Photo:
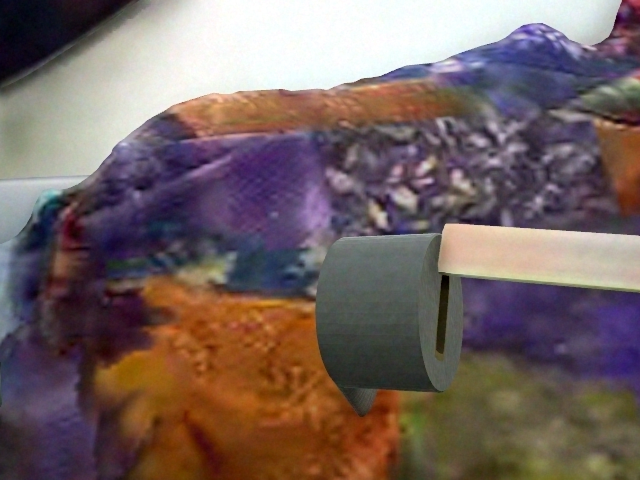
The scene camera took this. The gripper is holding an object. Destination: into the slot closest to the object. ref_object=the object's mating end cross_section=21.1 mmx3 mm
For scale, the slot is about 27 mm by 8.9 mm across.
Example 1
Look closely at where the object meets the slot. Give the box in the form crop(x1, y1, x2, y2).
crop(290, 60, 640, 410)
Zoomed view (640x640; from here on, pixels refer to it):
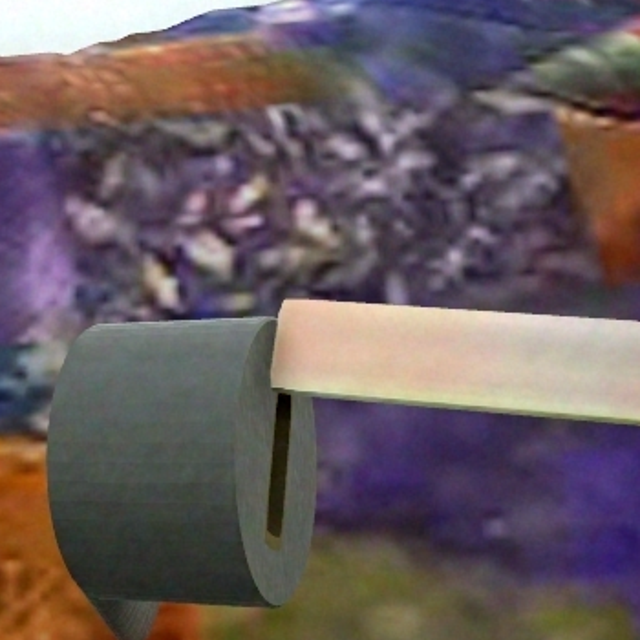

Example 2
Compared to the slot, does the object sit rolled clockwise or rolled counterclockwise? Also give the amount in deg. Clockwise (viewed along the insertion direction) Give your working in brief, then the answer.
Across its leading end, its midline runs from (263, 389) to (281, 300)
Matched to the slot, that would run from (265, 399) to (280, 289)
So it's rolled about 20° clockwise
Answer: clockwise, 20°

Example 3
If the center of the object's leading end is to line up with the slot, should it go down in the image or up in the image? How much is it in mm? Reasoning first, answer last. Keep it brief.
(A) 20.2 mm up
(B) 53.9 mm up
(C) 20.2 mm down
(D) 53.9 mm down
Leading end at (273, 343), slot at (279, 461)
Gap along the axis ≈ 1.0 mm
Pushed straight in, it lands at (267, 344)
Its miss has a component of 117.2 px up in the image
Scale that way ≈ 5.81 px/mm
Offset = 117.2 / 5.81 = 20.2 mm
Answer: C

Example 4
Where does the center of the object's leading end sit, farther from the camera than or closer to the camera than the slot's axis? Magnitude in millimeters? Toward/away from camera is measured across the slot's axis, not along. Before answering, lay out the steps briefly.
Leading end at (273, 343), slot at (279, 461)
Gap along the axis ≈ 1.0 mm
Pushed straight in, it lands at (267, 344)
Its miss has a component of 9.6 px closer to the camera
Scale that way ≈ 1.68 px/mm
Offset = 9.6 / 1.68 = 5.7 mm
Answer: closer, 5.7 mm

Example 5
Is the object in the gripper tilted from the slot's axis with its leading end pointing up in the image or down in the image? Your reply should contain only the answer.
up

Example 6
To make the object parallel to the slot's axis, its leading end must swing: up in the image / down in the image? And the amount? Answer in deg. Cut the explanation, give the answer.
down, 6°

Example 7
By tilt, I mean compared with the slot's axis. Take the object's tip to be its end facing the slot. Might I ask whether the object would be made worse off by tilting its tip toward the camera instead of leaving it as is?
Yes

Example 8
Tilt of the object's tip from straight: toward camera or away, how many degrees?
Toward, 9°

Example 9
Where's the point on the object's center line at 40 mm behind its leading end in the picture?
(520, 362)

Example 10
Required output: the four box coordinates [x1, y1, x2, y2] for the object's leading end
[263, 299, 282, 390]

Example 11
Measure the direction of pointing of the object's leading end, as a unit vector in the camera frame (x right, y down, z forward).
[-0.95, -0.07, 0.30]

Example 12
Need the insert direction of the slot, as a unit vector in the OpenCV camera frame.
[-0.90, 0.04, 0.44]

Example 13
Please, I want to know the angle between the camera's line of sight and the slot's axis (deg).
74°

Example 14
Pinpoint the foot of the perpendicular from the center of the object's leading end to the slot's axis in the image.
(285, 461)

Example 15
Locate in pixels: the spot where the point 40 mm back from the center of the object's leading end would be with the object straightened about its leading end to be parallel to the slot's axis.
(519, 335)
